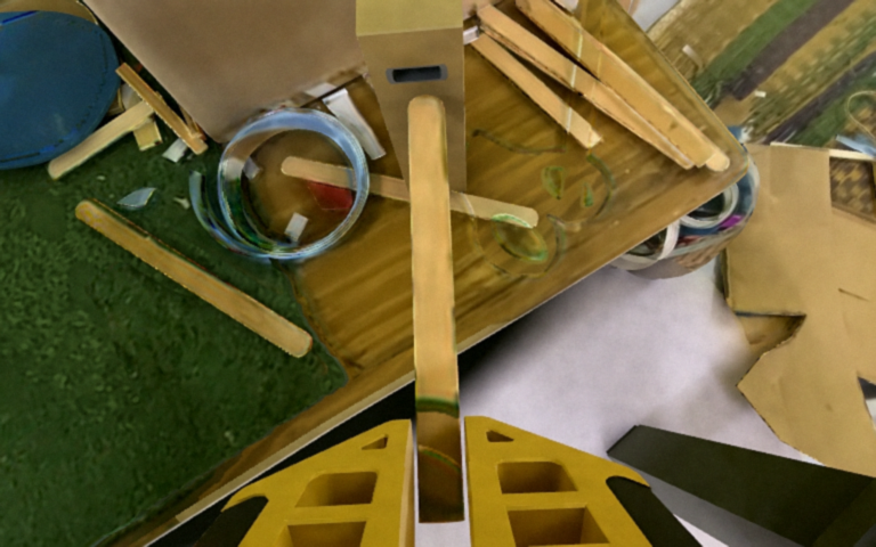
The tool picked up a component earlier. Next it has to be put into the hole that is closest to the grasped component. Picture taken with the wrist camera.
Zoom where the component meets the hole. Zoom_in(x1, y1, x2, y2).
zoom_in(330, 60, 490, 220)
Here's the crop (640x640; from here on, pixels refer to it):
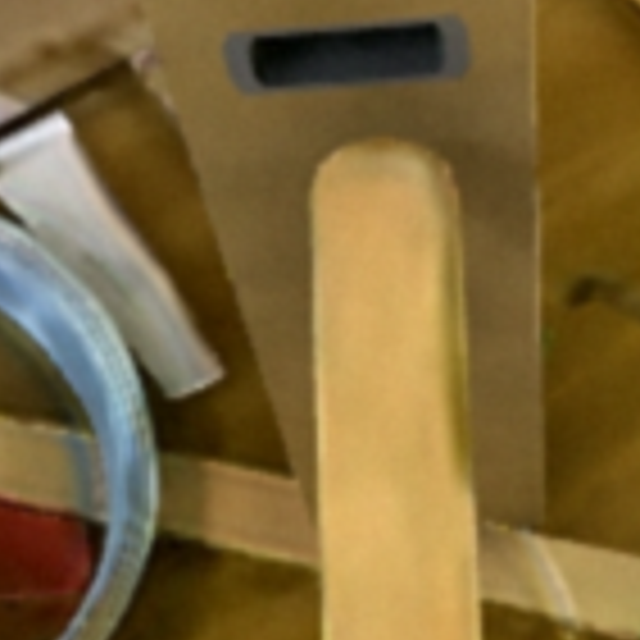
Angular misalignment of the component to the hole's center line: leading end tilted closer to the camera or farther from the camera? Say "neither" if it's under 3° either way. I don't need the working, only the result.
neither
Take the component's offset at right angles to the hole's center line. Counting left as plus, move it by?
2.1 mm
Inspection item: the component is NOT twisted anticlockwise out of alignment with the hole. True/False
True
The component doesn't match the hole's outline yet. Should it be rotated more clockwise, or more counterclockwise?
It should be rotated more counterclockwise.
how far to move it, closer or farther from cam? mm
closer, 3.9 mm
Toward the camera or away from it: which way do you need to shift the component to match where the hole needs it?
Toward
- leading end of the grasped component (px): (382, 141)
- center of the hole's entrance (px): (347, 56)
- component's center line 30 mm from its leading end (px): (398, 567)
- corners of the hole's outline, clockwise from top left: (244, 38), (442, 22), (447, 73), (256, 88)
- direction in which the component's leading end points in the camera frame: [-0.04, -0.97, 0.23]
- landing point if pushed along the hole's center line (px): (381, 95)
